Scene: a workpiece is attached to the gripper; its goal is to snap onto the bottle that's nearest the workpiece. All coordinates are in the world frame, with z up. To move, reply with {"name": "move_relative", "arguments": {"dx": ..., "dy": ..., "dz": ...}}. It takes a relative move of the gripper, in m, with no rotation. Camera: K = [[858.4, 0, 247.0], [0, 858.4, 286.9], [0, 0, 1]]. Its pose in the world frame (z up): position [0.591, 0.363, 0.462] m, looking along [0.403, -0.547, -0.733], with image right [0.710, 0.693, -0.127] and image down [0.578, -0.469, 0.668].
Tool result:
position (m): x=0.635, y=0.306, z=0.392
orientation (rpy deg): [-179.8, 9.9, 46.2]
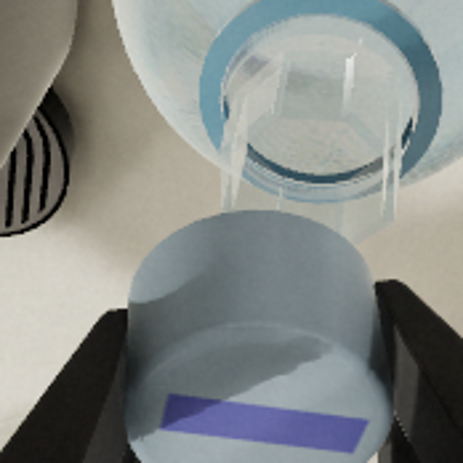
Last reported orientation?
[-179.8, 9.9, 46.2]
